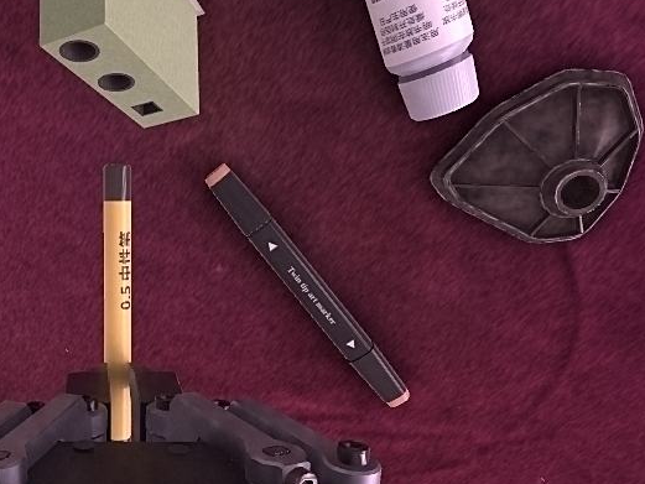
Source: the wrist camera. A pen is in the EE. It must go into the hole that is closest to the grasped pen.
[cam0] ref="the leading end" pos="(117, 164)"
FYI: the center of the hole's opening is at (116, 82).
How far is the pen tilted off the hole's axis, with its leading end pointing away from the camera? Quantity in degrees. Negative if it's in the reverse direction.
-18
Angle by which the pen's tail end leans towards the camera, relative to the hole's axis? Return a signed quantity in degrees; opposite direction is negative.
-18
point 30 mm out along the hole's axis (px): (116, 165)
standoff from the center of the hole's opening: 31.9 mm
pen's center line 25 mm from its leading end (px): (117, 240)
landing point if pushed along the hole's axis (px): (116, 74)
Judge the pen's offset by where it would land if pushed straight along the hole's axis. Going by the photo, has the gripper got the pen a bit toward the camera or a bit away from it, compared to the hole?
A bit toward the camera, 5.6 mm.
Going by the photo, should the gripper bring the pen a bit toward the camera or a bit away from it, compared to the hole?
A bit away from the camera, 5.6 mm.
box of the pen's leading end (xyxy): [103, 163, 131, 165]
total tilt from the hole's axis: 18 deg
